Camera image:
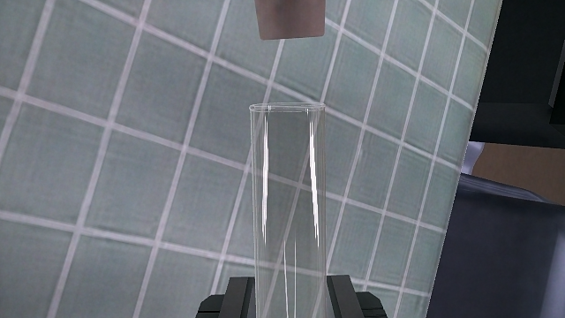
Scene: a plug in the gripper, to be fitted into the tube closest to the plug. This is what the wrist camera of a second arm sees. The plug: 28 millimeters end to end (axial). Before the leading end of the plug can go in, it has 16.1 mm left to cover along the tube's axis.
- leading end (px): [292, 38]
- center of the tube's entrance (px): [287, 104]
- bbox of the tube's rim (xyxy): [254, 102, 320, 106]
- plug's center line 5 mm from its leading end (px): [291, 16]
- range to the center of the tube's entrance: 14.1 cm
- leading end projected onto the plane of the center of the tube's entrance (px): [293, 105]

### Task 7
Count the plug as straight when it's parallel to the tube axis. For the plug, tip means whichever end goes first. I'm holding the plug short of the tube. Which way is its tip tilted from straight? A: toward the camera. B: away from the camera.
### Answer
B

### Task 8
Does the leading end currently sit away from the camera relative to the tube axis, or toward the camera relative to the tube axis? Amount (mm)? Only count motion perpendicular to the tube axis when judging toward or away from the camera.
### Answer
Can't tell exactly from this view: probably between 12.0 mm toward and 8.0 mm away. I'd look again from closer, or from another side.

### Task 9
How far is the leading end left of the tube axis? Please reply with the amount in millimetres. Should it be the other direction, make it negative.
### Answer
-1.5
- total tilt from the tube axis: 5°
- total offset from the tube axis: 6.4 mm
